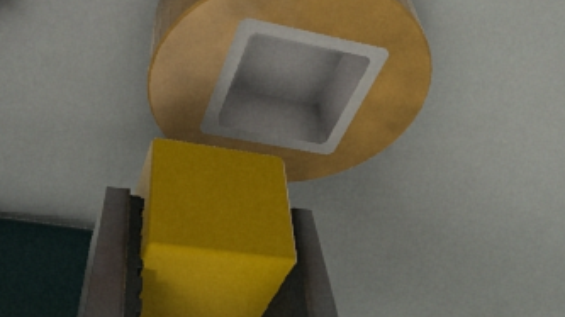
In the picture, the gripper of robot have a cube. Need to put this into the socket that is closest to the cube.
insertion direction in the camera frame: [-0.07, -0.65, 0.75]
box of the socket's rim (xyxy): [214, 31, 372, 144]

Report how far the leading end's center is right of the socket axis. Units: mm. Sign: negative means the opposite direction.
-22.8

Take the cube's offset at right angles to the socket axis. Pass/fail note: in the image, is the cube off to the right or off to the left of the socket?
Off to the left
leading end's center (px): (202, 187)
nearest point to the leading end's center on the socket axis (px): (303, 178)
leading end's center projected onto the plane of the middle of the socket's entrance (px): (202, 100)
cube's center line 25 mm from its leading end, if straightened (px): (201, 287)
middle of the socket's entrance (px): (291, 92)
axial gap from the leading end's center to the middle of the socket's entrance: 28.3 mm

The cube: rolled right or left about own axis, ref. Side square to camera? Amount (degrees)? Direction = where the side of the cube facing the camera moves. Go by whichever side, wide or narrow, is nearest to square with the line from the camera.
right, 16°
